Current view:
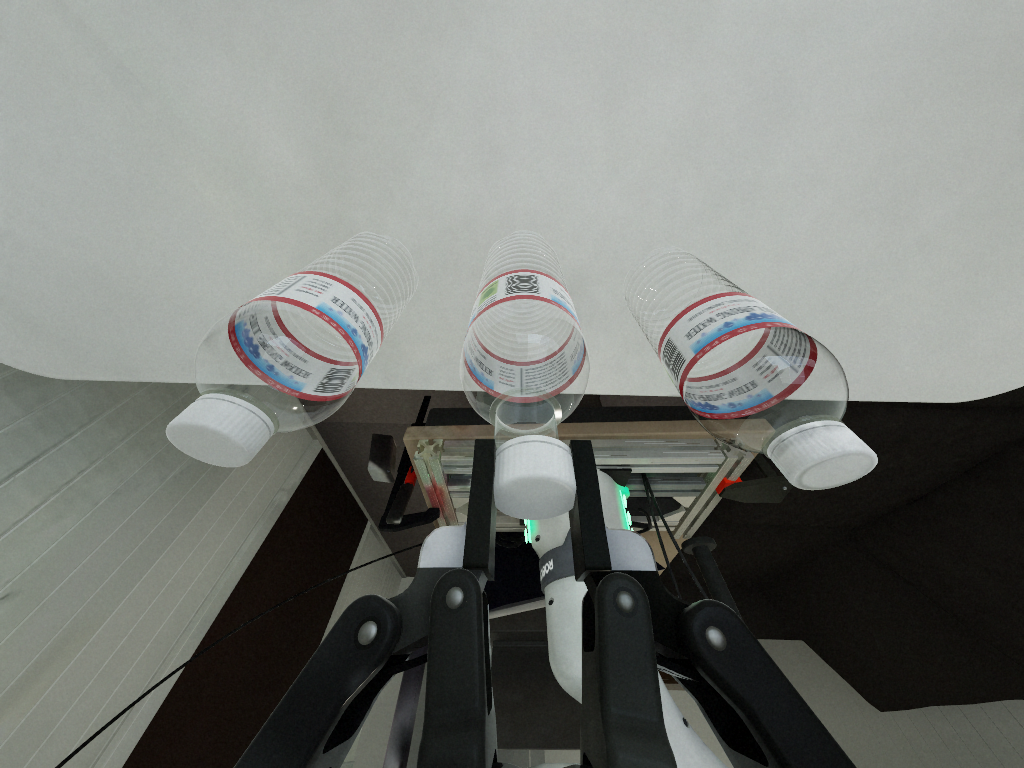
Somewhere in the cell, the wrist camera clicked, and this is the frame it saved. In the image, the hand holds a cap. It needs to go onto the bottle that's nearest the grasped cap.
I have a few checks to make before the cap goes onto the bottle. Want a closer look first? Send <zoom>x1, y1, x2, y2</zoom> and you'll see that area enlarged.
<zoom>450, 340, 650, 540</zoom>
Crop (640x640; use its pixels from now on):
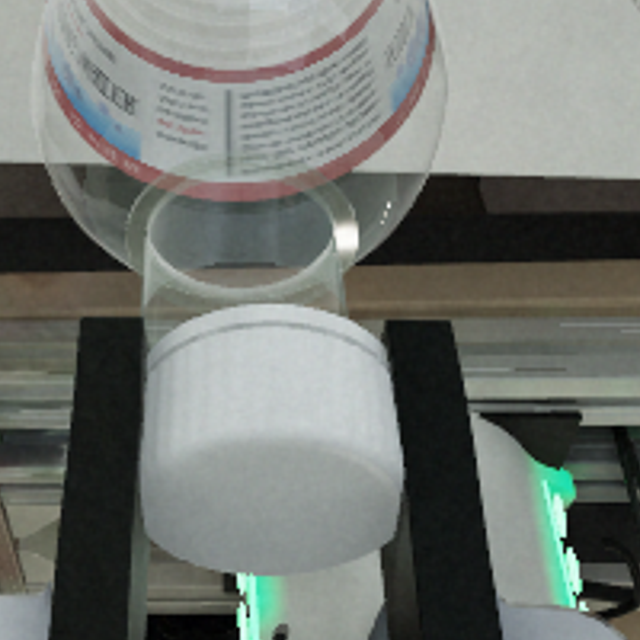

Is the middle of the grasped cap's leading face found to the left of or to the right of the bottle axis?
Right

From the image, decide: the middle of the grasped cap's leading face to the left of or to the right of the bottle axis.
Right

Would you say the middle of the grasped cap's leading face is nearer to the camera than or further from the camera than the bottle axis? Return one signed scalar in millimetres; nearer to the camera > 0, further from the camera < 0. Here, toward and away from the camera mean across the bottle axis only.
0.1

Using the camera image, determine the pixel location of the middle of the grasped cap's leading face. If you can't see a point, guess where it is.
(266, 389)

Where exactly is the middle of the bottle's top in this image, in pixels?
(241, 246)

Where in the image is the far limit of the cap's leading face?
(268, 462)

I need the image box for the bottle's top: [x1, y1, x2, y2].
[125, 159, 358, 319]

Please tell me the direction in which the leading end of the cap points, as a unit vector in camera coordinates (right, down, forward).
[0.02, -0.63, 0.78]

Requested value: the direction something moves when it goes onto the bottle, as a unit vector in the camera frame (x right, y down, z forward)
[0.02, -0.65, 0.76]

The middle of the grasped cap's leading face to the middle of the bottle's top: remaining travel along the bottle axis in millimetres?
21.7 mm

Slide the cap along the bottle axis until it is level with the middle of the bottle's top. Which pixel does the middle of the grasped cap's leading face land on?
(260, 244)

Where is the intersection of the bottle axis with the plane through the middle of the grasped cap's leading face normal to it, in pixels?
(244, 390)
